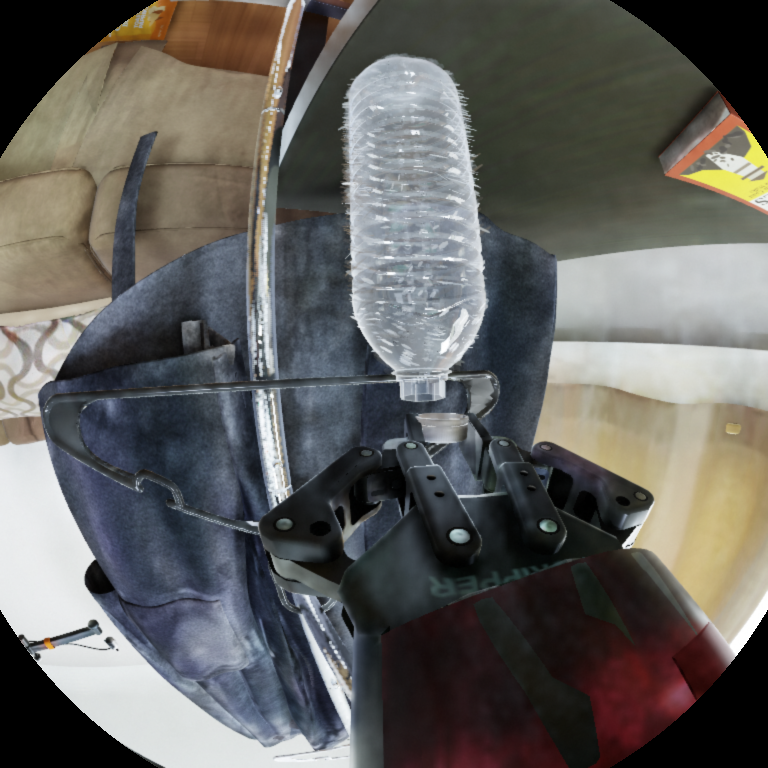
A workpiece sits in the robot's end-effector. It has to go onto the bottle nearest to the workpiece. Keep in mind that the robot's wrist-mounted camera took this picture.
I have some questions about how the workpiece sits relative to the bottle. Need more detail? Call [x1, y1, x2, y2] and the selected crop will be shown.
[370, 360, 500, 490]
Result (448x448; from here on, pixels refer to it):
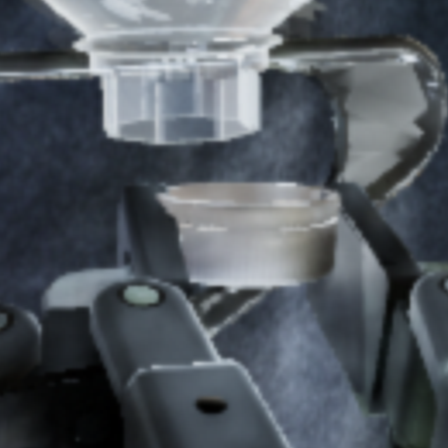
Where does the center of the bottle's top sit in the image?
(180, 128)
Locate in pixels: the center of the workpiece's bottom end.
(247, 193)
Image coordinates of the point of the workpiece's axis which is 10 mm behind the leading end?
(246, 257)
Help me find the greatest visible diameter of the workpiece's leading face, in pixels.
184
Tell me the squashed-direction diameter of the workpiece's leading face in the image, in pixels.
25
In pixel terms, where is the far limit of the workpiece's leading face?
(244, 181)
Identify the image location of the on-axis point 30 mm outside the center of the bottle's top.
(183, 323)
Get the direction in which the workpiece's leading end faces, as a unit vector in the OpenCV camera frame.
[0.00, -1.00, -0.03]
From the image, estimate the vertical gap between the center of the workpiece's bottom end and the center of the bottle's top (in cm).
1.18
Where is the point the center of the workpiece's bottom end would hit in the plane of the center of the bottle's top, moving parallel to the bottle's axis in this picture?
(247, 117)
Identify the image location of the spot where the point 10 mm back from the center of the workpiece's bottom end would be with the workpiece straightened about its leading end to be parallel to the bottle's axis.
(247, 255)
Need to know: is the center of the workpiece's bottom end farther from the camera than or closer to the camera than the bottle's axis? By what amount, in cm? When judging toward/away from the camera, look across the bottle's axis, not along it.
Hard to tell from this view: probably between 0.00 cm and 1.20 cm farther. A closer look or another angle would help.
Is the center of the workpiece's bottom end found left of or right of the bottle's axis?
right
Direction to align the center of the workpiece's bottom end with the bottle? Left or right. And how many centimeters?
0.99 cm left
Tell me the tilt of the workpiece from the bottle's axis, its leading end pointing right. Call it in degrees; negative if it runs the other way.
1
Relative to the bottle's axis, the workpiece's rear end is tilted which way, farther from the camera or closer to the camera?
closer
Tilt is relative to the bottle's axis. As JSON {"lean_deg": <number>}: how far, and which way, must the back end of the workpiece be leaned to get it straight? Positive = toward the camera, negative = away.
{"lean_deg": -6}
